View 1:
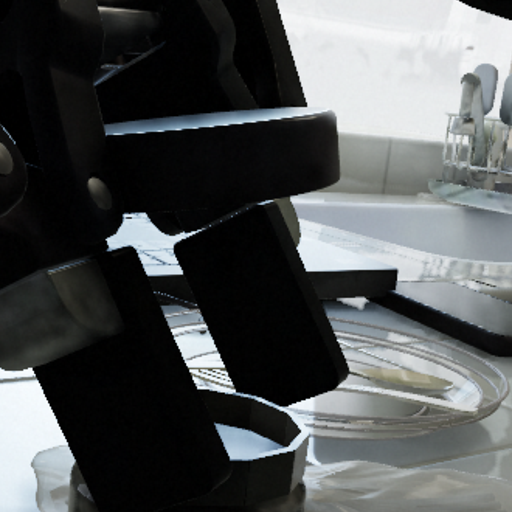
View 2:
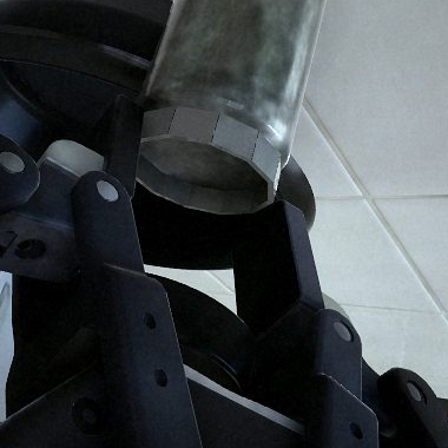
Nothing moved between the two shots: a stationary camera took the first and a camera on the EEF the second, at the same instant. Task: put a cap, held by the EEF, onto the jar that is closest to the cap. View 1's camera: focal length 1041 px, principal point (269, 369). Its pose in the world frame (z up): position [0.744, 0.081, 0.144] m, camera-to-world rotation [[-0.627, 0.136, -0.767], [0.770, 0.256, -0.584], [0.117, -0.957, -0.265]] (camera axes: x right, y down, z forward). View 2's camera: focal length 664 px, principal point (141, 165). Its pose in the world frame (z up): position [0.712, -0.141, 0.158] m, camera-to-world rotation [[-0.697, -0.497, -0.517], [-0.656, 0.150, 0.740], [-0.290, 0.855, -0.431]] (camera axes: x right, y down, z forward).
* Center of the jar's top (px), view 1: (196, 418)
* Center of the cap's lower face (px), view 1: (201, 191)
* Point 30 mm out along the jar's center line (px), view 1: (215, 244)
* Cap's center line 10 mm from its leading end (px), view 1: (194, 127)
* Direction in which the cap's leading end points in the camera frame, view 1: [0.09, 0.95, 0.28]
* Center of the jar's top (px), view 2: (196, 178)
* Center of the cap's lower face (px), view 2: (154, 325)
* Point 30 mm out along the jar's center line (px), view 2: (162, 293)
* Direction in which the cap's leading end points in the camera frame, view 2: [0.29, -0.74, 0.60]
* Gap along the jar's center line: 38.2 mm
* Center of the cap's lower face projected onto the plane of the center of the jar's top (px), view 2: (199, 173)
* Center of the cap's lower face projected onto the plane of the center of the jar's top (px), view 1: (179, 416)
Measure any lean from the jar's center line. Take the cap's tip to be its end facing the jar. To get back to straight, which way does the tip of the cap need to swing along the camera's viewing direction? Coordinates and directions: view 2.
Toward the camera
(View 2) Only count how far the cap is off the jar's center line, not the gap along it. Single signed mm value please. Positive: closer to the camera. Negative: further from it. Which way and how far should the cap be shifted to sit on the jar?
-3.0
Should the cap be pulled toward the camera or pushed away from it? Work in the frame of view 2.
pushed
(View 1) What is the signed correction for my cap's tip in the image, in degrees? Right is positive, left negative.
-12°
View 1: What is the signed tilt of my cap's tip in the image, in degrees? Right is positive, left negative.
12°
